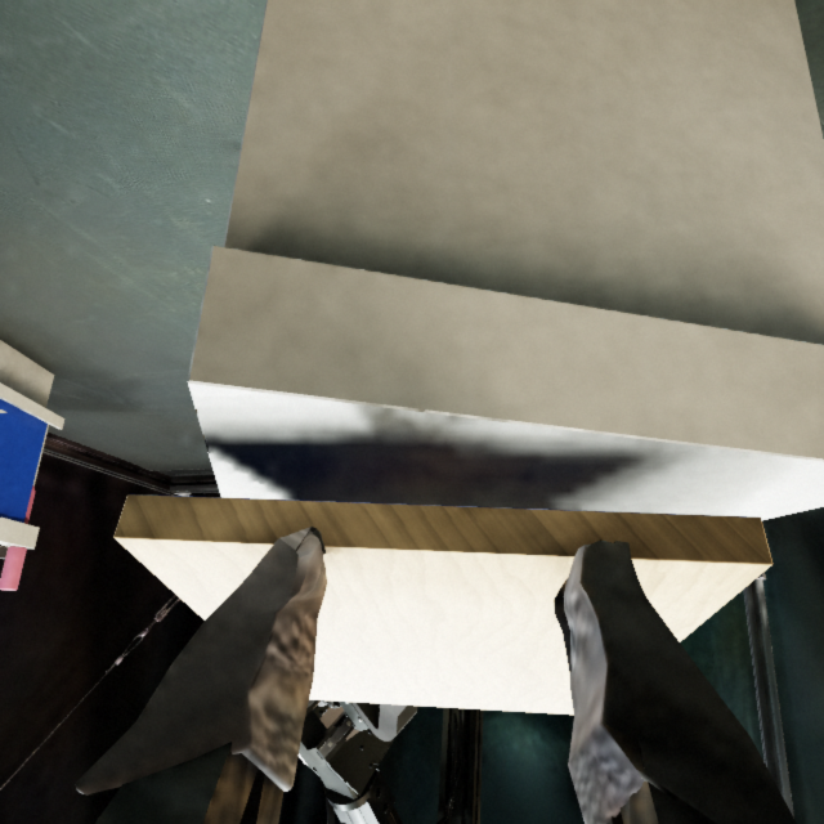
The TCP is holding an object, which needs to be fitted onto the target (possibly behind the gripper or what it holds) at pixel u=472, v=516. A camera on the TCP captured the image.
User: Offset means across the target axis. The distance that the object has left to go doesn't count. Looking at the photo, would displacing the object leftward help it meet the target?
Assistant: No
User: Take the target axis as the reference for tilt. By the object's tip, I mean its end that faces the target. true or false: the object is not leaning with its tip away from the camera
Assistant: false
